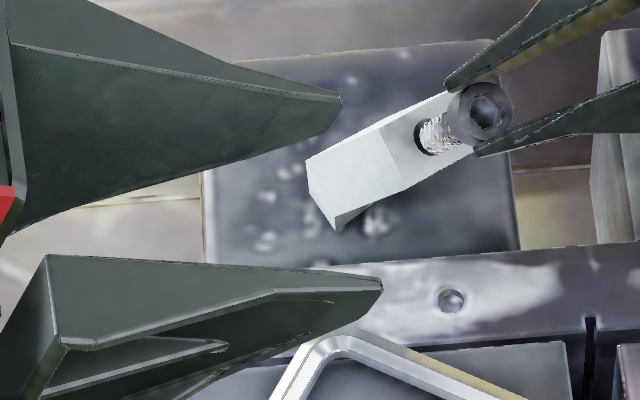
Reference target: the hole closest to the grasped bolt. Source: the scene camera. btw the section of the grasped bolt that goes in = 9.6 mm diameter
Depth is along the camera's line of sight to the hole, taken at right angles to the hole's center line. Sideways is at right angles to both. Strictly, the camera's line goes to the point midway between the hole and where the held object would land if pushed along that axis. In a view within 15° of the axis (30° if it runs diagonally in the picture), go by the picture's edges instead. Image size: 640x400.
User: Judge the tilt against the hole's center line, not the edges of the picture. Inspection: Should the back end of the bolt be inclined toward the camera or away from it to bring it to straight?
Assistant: The back end should be inclined 13.9° away from the camera.

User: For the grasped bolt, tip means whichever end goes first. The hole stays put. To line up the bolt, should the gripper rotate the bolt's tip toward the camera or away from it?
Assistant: Rotate the tip 13.9° toward the camera.

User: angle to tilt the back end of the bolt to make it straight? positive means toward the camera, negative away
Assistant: -13.9°
